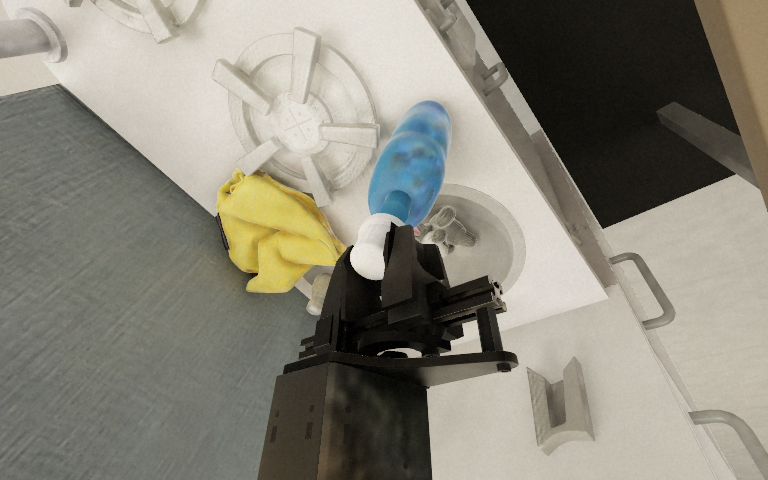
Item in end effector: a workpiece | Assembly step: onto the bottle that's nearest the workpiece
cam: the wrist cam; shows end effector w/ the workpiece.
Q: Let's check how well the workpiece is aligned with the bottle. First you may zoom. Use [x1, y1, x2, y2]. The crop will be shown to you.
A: [320, 180, 440, 300]
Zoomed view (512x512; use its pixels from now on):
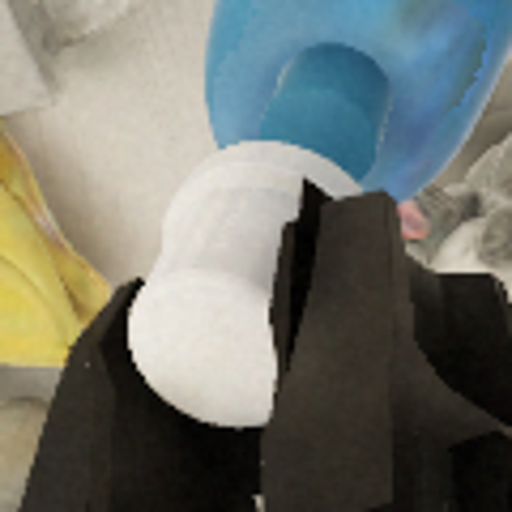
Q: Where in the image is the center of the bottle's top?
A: (317, 142)
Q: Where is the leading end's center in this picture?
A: (280, 236)
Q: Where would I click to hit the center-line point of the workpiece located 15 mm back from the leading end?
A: (241, 309)
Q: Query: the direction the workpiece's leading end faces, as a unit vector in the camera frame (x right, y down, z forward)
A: [0.29, -0.53, 0.80]
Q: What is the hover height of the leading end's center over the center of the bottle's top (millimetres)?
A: 20.3
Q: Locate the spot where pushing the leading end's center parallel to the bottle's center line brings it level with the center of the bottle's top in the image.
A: (314, 145)
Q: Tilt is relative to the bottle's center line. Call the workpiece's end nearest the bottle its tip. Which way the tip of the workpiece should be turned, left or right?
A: It should be turned to the left.
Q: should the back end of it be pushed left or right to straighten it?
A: right
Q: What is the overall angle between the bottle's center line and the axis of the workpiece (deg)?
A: 5
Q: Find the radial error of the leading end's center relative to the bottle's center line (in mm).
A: 0.6
